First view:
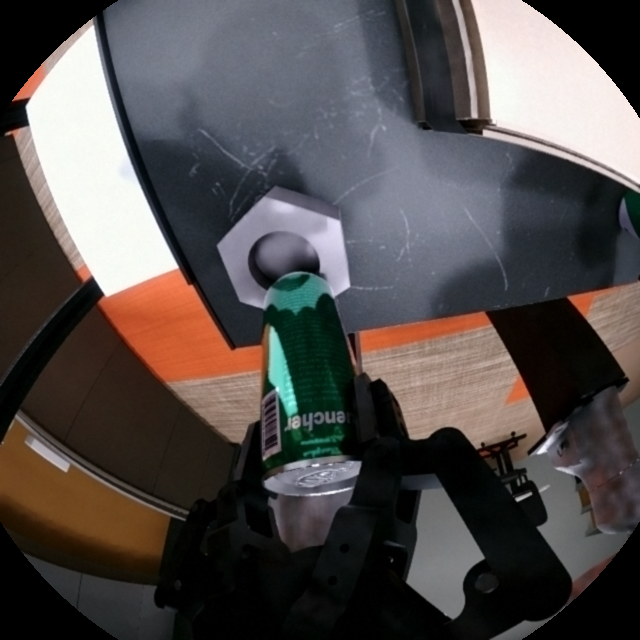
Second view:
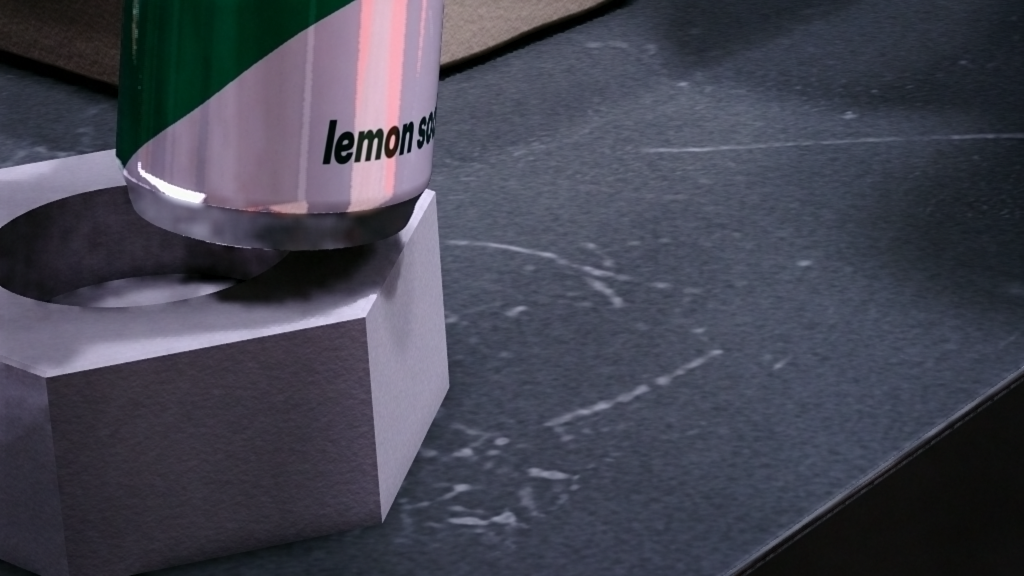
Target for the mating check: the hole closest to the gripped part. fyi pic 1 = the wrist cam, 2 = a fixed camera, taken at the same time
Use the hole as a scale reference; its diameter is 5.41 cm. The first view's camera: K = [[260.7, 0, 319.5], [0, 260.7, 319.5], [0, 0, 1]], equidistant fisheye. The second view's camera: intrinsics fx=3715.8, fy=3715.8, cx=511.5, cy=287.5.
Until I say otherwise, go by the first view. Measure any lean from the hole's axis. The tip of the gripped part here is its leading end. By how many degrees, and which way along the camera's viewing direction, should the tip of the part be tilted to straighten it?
3.1° toward the camera

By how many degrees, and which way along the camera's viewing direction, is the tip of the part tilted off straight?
3.1° away from the camera

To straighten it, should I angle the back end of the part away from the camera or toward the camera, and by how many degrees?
Away from the camera, 3.1 degrees

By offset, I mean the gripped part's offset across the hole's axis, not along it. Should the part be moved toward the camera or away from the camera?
toward the camera

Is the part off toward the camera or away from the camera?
away from the camera

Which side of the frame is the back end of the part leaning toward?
Right

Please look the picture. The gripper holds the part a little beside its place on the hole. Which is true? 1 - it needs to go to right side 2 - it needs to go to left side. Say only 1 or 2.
2

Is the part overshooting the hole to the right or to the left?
right
